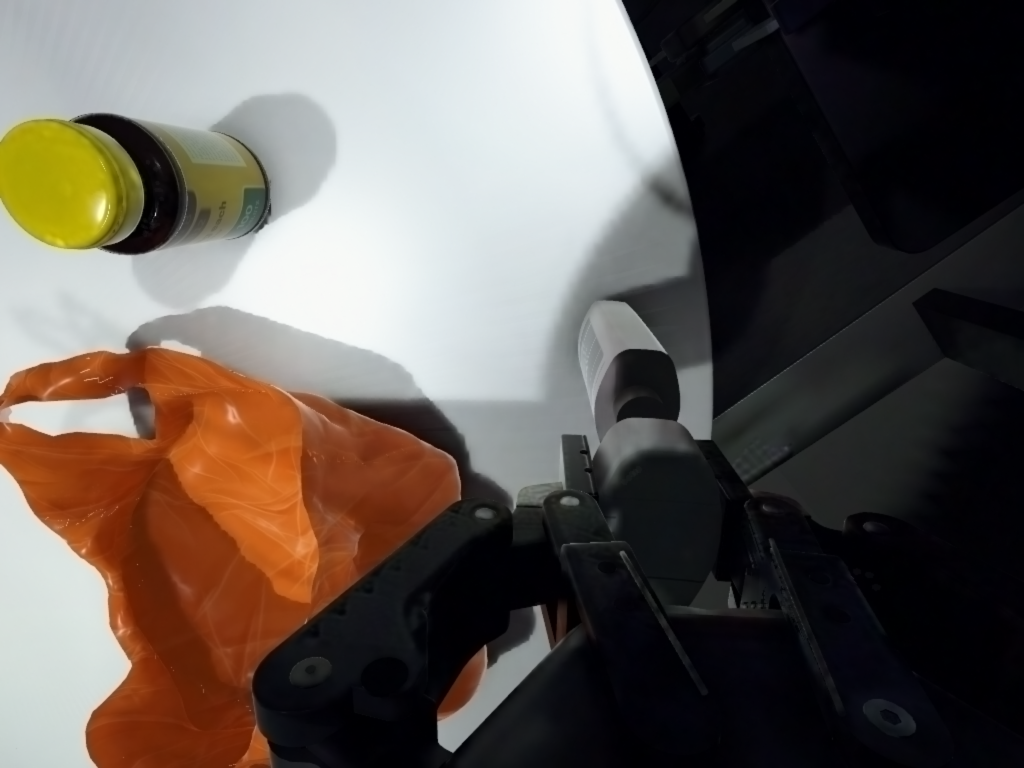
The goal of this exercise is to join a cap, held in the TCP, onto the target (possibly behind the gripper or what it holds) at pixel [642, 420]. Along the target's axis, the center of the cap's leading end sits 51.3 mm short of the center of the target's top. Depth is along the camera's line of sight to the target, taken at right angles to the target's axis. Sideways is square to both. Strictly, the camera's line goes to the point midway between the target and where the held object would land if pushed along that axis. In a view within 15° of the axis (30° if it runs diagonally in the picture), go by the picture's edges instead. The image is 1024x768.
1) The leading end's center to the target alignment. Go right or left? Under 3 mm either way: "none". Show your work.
Leading end at (641, 496), target at (642, 420)
Gap along the axis ≈ 51.3 mm
Pushed straight on, it lands at (616, 423)
Its miss has a component of 25.0 px left
Scale that way ≈ 2.9 px/mm
Offset = 25.0 / 2.9 = 8.6 mm
Final answer: right
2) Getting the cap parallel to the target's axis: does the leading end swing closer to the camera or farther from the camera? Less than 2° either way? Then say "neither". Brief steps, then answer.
Leading end at (641, 496)
20 mm back along its center line: (655, 538)
If it were straight, that would be at (655, 539)
The difference has a component of 0.3 px closer to the camera
At about 3.69 px/mm, that's 0.3 / 3.69 = 0.1 mm
Its back end leans asin(0.1 / 20) = 0° that way
Final answer: neither
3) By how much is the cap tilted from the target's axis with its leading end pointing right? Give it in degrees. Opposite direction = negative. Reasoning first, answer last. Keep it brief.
Leading end at (641, 496)
20 mm back along its center line: (655, 538)
If it were straight, that would be at (655, 539)
The difference has a component of 0.6 px right
At about 4.3 px/mm, that's 0.6 / 4.3 = 0.1 mm
Its back end leans asin(0.1 / 20) = 0° that way
Final answer: 0
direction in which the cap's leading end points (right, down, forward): [0.04, -0.31, 0.95]
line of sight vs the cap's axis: 31°
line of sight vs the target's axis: 24°
